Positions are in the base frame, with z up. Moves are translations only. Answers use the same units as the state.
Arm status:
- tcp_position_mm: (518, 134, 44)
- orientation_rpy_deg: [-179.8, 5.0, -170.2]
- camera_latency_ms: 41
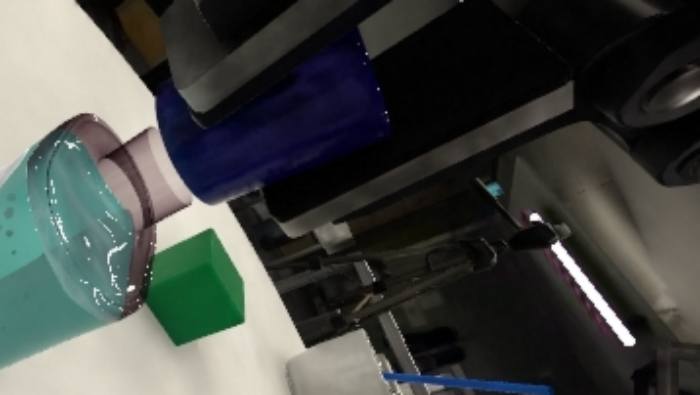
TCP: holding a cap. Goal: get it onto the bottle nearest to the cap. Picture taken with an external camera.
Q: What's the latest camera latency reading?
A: 41 ms

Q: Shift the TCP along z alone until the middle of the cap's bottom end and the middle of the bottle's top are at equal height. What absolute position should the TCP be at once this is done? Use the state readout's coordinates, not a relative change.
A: (518, 134, 29)

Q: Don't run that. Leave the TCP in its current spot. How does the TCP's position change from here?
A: (0, 0, 0)
